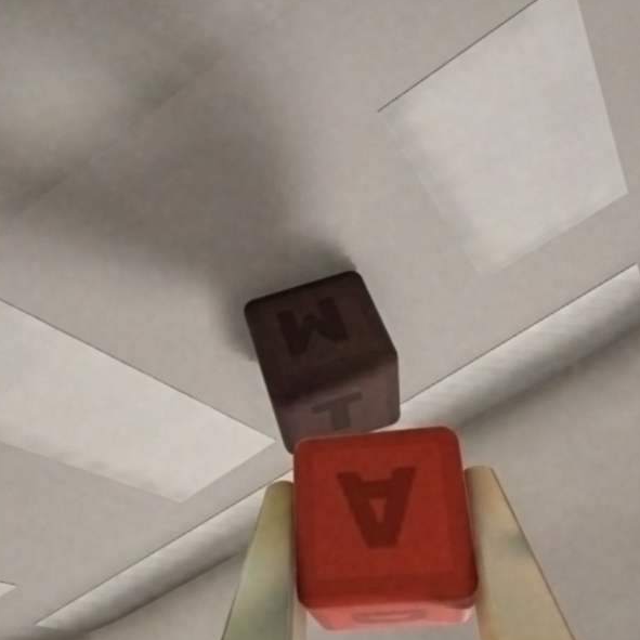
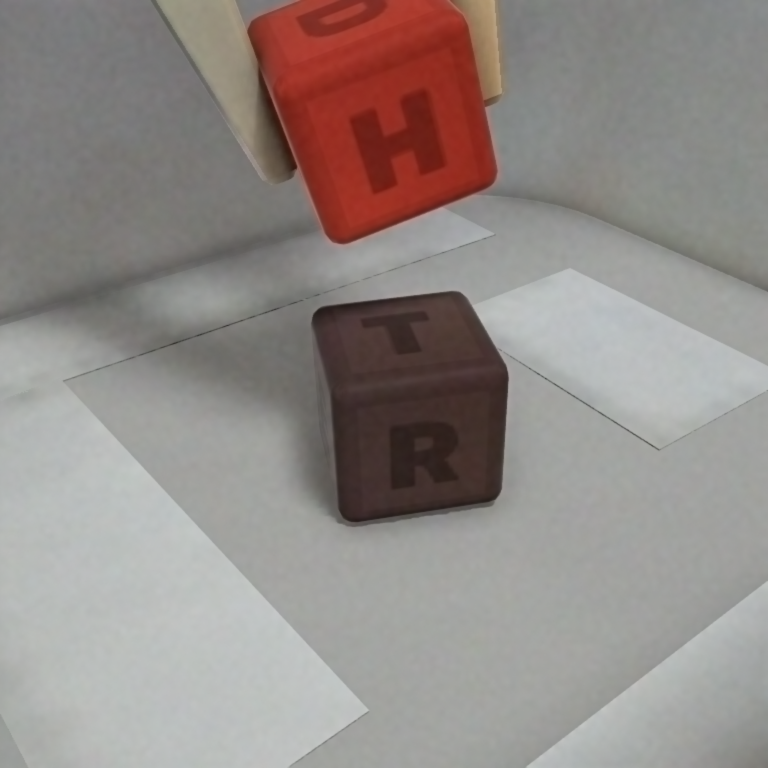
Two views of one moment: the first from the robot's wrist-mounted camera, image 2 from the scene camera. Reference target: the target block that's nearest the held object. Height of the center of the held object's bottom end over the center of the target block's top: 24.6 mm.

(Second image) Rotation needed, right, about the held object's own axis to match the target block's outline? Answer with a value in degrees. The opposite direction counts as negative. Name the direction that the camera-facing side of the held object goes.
-3
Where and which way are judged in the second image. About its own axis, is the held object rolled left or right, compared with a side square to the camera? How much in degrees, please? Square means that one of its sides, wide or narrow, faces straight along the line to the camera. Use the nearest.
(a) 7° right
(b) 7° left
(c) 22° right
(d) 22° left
a
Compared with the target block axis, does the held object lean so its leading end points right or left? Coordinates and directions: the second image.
right
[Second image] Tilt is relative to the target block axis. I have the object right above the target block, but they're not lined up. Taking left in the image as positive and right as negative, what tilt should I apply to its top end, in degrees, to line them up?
-13°
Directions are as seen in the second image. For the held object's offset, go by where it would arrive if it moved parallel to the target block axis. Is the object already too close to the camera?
No
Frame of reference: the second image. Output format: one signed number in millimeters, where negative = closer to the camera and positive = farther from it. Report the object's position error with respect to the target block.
17
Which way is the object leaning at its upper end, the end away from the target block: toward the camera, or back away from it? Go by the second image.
Toward the camera
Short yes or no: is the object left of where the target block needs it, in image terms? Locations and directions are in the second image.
Yes
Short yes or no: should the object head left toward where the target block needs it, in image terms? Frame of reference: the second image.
No
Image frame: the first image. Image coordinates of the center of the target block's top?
(342, 412)
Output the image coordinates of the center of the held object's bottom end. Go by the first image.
(378, 456)
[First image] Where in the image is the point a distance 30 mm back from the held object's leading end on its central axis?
(389, 594)
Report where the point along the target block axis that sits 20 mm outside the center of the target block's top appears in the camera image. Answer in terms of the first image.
(367, 477)
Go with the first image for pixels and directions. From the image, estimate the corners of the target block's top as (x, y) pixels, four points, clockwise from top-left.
(274, 398), (398, 359), (400, 425), (292, 460)
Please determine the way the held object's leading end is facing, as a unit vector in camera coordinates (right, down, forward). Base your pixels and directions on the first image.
[-0.04, -0.87, 0.49]
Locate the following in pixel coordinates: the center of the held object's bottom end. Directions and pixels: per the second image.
(395, 181)
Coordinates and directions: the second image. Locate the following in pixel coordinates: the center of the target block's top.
(404, 332)
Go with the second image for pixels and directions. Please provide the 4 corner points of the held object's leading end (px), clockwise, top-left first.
(302, 173), (446, 117), (501, 189), (336, 254)
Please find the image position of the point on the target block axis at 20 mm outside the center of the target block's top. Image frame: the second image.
(403, 239)
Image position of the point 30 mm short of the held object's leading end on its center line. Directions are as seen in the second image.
(352, 37)
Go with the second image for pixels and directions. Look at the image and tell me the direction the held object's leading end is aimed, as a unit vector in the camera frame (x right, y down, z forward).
[0.26, 0.69, 0.67]
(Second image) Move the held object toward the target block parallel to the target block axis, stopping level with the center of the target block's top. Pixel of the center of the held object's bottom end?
(397, 290)
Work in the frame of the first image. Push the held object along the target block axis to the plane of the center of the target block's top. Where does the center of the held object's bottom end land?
(344, 373)
